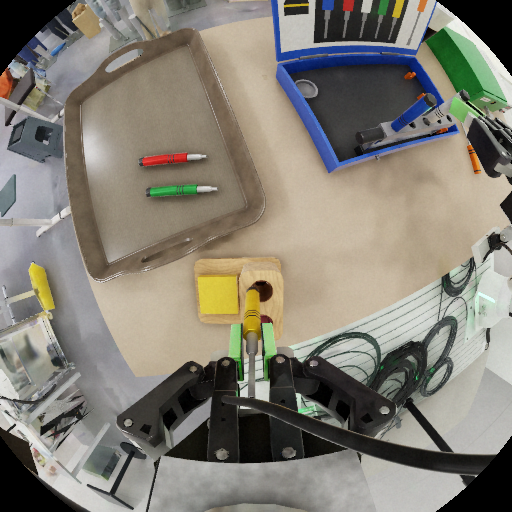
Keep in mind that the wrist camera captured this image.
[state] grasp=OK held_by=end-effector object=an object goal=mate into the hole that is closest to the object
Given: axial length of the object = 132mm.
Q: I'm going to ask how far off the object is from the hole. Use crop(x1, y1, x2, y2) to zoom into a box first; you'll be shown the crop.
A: crop(200, 250, 300, 350)
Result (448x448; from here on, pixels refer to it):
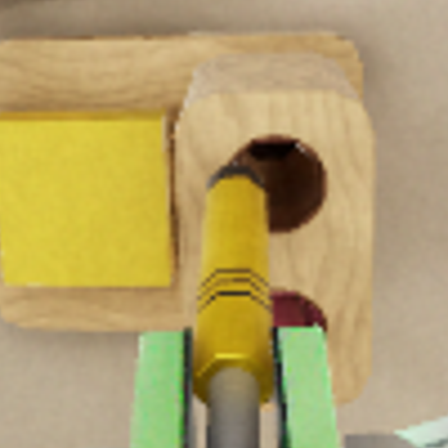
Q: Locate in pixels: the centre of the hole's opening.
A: (275, 185)
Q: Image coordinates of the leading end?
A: (235, 188)
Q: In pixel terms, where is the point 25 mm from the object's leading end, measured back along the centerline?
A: (235, 240)
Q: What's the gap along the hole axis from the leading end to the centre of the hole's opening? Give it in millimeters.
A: Can't tell exactly at this size: roughly 0 to 11 mm. A closer look would help.
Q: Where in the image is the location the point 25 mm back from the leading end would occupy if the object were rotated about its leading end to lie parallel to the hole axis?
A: (234, 223)
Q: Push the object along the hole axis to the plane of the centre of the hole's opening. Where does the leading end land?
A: (235, 185)
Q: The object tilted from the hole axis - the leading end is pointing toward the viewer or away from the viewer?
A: Toward
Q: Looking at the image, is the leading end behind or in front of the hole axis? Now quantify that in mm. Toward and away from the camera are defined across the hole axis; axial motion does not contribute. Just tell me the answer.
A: 0.4 mm in front
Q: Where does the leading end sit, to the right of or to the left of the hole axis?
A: Left
